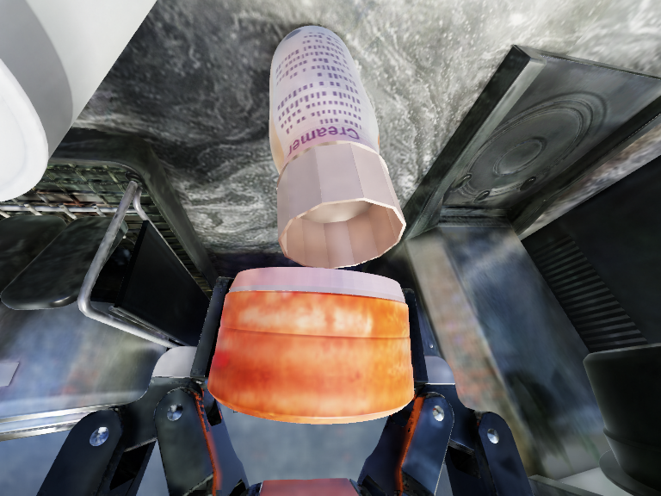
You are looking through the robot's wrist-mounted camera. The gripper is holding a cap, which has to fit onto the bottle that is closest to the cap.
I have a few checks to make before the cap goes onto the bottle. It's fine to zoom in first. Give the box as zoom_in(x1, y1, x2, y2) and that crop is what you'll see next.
zoom_in(10, 100, 390, 480)
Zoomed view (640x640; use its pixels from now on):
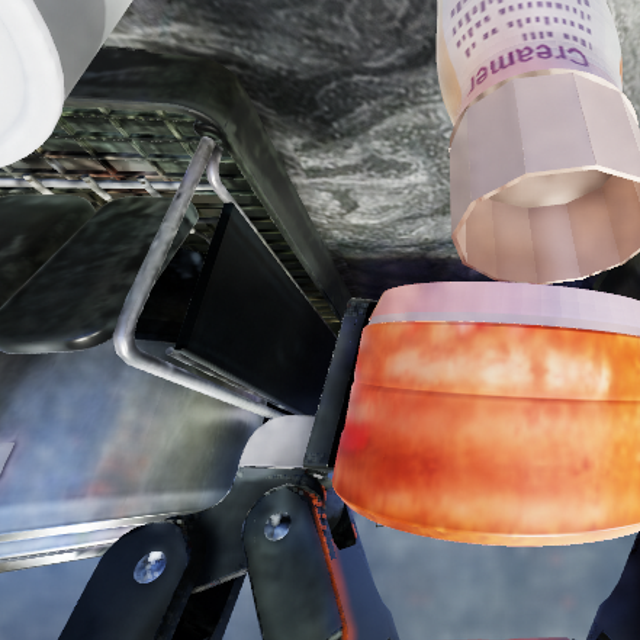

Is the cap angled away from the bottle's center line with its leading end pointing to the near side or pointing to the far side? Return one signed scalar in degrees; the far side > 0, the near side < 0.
-13

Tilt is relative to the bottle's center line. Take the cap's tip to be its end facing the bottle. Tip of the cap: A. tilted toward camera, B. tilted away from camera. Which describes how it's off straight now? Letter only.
A

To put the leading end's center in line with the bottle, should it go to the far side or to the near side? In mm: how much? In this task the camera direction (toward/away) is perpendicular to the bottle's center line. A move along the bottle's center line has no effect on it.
10.9 mm to the far side

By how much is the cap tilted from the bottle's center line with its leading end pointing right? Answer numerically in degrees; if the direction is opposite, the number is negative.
+11

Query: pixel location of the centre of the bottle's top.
[560, 238]

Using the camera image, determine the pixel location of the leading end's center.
[520, 310]

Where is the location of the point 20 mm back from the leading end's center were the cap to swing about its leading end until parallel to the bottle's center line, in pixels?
[529, 392]

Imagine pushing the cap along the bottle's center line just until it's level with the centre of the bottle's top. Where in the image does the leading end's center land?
[511, 224]
